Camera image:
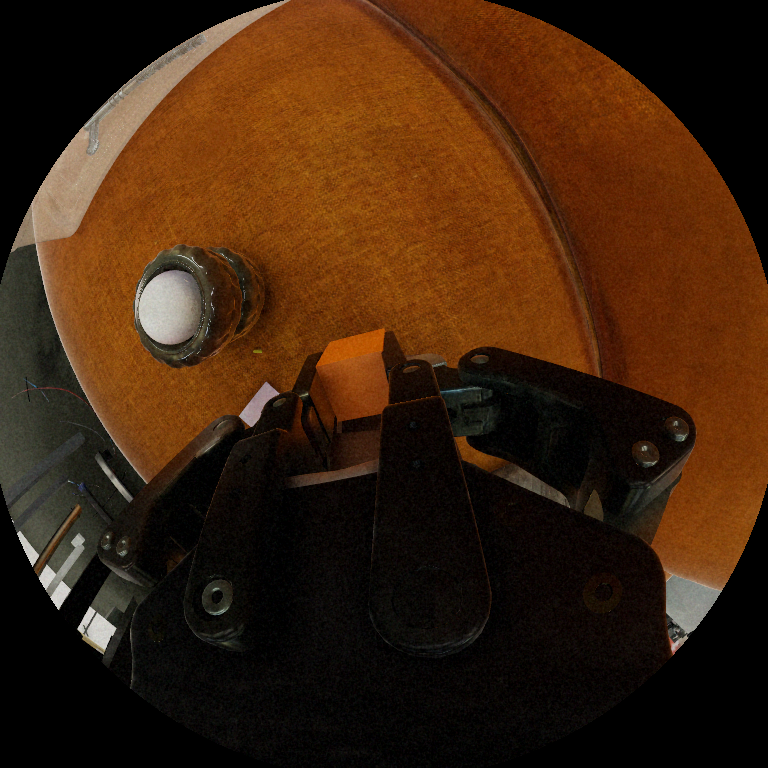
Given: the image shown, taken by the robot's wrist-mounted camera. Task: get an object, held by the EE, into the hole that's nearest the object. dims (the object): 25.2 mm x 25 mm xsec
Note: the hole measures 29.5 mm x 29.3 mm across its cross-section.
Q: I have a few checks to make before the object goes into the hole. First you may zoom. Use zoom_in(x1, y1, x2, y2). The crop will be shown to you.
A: zoom_in(280, 310, 460, 490)
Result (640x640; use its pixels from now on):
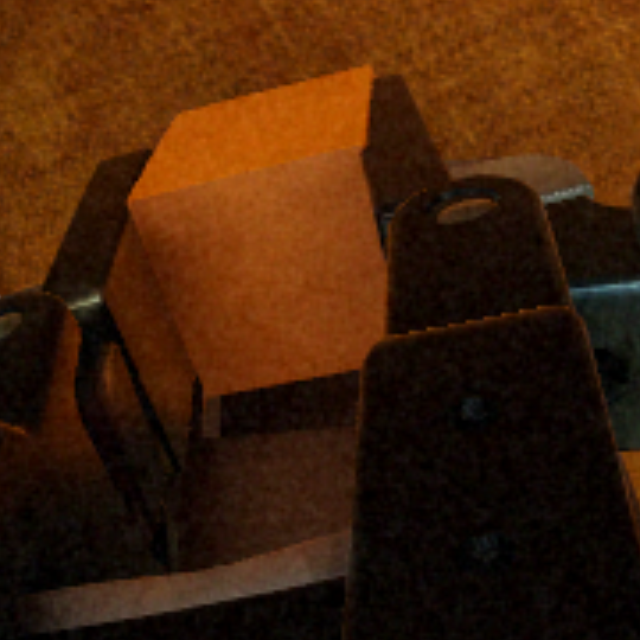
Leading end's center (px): [321, 317]
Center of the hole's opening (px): [320, 343]
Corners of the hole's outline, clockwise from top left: [207, 280], [419, 262], [455, 416], [201, 438]
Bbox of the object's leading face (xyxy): [206, 246, 425, 399]
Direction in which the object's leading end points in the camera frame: [0.25, 0.85, 0.47]
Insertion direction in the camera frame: [0.02, 0.79, 0.61]
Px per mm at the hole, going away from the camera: 5.3
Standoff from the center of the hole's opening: 6 mm
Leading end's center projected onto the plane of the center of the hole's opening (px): [323, 352]
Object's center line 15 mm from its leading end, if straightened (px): [313, 214]
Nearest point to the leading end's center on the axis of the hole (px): [317, 307]

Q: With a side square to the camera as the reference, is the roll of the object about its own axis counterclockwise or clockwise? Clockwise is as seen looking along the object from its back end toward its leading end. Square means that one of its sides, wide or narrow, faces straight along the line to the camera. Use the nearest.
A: Clockwise

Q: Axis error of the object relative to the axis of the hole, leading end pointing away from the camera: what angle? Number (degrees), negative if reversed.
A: -10

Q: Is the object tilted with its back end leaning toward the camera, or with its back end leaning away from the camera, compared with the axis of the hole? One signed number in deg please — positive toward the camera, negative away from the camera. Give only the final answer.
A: -10

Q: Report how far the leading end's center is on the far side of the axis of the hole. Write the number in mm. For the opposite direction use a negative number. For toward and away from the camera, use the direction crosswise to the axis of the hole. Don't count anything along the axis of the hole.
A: -2

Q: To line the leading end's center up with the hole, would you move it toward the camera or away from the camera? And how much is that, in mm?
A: 2 mm away

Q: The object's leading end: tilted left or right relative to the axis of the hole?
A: Right

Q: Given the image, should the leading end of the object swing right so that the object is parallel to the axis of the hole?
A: No

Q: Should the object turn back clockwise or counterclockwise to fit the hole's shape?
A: counterclockwise

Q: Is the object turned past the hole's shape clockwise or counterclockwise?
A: clockwise
